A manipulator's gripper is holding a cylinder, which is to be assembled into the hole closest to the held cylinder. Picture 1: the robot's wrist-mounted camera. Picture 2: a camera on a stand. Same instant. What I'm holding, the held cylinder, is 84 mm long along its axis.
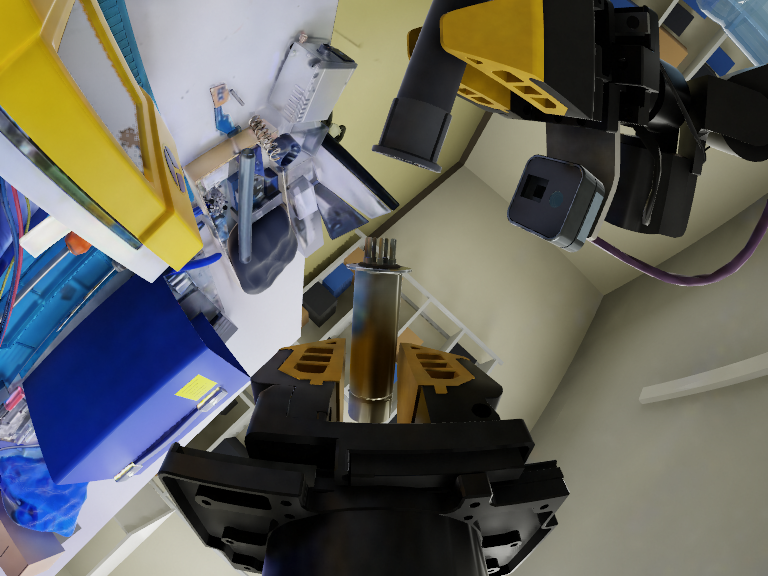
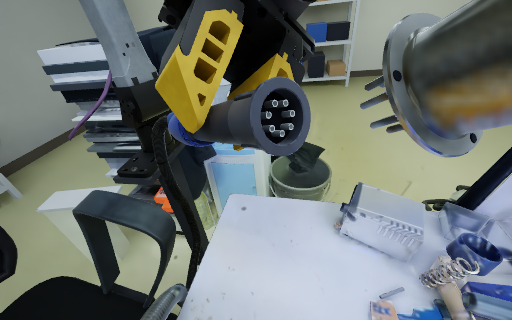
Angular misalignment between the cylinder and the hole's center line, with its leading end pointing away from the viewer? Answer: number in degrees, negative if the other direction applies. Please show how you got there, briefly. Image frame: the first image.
If it were straight, the cylinder would be seen about 102° from end-on
It's seen about 90° from end-on
Its tail end leans 102 - 90 = 12° toward the viewer, so its leading end points away from the viewer
=> 12

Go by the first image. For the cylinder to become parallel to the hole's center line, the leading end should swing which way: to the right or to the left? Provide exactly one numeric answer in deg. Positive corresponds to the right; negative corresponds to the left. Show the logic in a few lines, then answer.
Leading end at (381, 237)
50 mm back along its center line: (373, 348)
If it were straight, that would be at (349, 335)
The difference has a component of 26.6 px to the right
At about 2.13 px/mm, that's 26.6 / 2.13 = 12.5 mm
Its tail end leans asin(12.5 / 50) = 14° that way, so its leading end points to the left
=> 14

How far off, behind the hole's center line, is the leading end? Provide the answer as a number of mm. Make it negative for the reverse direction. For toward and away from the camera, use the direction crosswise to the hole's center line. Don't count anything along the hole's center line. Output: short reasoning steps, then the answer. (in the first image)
The first image: leading end at (381, 237), hole at (405, 161)
The second image: leading end at (379, 107), hole at (283, 117)
Let g be the gap along the axis, d the offset away from the first image's camera, and s the offset to the right in the first image
s ≈ 0.5 mm
In the first image it looks 34.5 mm out along the axis: 1.0 g + 0.03 d = 34.5
In the second image it looks 24.1 mm out along the axis: 0.65 g + 0.76 d + 0.05 s = 24.1
Solving: g = 34.4 mm, d = 2.2 mm
=> 2.2
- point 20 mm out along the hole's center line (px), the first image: (390, 206)
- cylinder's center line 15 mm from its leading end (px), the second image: (450, 79)
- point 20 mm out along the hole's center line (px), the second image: (326, 113)
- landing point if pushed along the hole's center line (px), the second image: (288, 116)
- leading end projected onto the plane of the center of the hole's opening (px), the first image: (407, 162)
